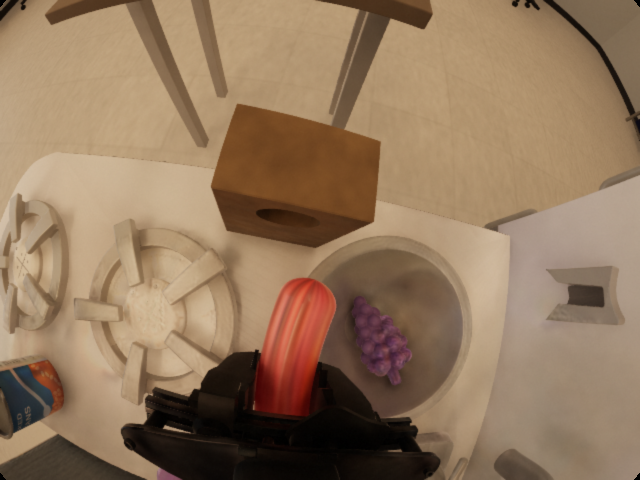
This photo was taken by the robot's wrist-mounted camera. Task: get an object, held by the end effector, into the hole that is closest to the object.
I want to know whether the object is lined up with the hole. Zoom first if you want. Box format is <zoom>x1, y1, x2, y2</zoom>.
<zoom>170, 100, 540, 470</zoom>
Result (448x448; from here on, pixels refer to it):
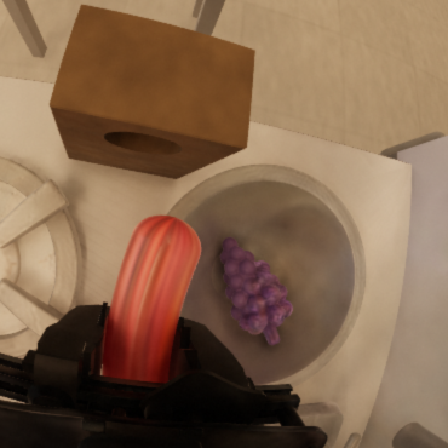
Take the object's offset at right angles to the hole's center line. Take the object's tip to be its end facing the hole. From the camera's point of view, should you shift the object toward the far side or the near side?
The far side
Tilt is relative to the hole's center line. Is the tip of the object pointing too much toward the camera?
Yes
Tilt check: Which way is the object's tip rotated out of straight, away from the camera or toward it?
The tip is rotated 5° toward the camera.
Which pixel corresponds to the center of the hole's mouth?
(142, 143)
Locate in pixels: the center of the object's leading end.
(167, 215)
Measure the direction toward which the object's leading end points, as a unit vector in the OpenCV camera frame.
[0.14, -0.99, 0.10]
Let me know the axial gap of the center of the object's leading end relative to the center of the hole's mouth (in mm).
26.1 mm
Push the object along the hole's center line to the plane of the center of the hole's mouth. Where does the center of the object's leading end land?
(178, 146)
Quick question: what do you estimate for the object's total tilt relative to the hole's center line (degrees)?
5°
